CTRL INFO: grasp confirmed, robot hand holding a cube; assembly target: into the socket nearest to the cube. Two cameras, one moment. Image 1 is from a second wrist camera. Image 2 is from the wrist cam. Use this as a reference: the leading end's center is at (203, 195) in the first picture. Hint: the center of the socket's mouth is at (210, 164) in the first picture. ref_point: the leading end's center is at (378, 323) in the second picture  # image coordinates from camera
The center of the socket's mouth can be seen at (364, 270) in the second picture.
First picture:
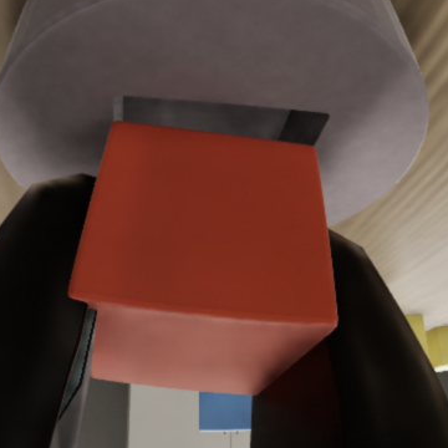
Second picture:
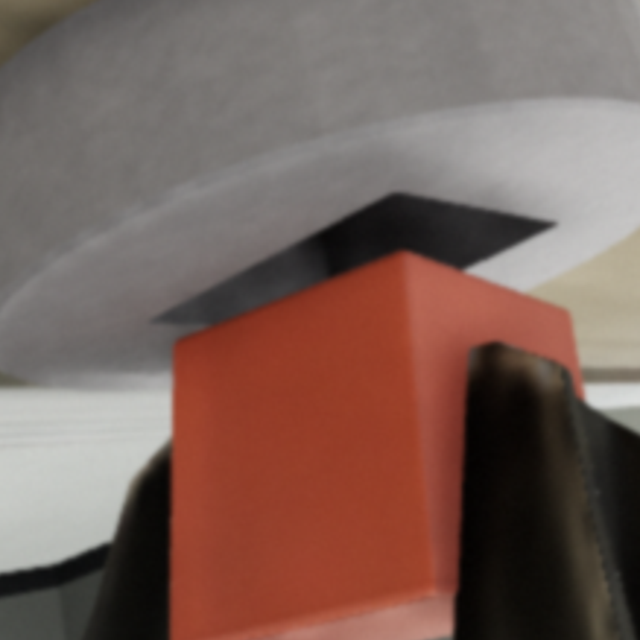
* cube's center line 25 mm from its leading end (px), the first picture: (193, 340)

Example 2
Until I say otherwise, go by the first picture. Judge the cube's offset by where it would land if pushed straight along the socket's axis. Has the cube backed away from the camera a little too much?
Yes

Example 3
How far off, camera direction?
1 mm too far from the camera.
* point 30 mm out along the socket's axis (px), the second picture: (444, 580)

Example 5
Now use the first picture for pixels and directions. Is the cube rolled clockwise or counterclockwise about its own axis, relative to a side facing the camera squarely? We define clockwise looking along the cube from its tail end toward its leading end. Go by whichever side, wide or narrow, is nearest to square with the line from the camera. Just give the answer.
clockwise
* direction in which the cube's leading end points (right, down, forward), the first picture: [0.07, -0.73, 0.68]

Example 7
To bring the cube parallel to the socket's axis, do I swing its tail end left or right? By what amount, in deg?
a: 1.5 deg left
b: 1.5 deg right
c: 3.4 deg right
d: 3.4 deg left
c

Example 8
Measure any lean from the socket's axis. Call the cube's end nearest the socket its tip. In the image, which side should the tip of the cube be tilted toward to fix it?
Left
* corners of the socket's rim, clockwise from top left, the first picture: (113, 95), (331, 113), (277, 212), (117, 202)
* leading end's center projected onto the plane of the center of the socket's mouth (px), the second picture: (366, 274)

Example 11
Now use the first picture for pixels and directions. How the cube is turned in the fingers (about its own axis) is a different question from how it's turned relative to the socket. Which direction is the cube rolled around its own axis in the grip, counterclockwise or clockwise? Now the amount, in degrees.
counterclockwise, 5.7 deg
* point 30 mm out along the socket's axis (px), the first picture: (212, 346)
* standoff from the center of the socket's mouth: 5 mm

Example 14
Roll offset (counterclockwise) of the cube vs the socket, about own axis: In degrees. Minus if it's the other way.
1.0

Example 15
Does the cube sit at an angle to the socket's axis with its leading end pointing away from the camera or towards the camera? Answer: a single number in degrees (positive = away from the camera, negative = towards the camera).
10.3

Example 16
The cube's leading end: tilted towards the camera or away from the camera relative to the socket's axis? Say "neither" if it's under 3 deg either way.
away
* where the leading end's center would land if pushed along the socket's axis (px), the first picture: (203, 168)

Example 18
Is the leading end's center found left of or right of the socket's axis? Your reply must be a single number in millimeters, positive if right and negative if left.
-1

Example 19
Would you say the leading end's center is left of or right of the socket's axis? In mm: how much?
left, 1 mm
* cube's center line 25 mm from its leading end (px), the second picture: (400, 591)
